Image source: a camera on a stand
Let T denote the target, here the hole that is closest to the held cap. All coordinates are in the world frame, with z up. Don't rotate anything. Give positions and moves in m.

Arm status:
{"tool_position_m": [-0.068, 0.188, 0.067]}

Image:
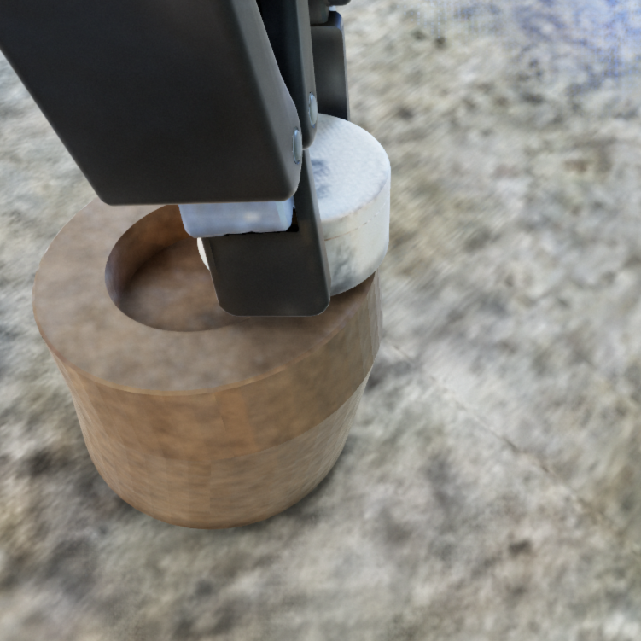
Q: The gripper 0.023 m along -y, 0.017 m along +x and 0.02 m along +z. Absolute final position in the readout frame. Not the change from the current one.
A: [-0.051, 0.165, 0.087]
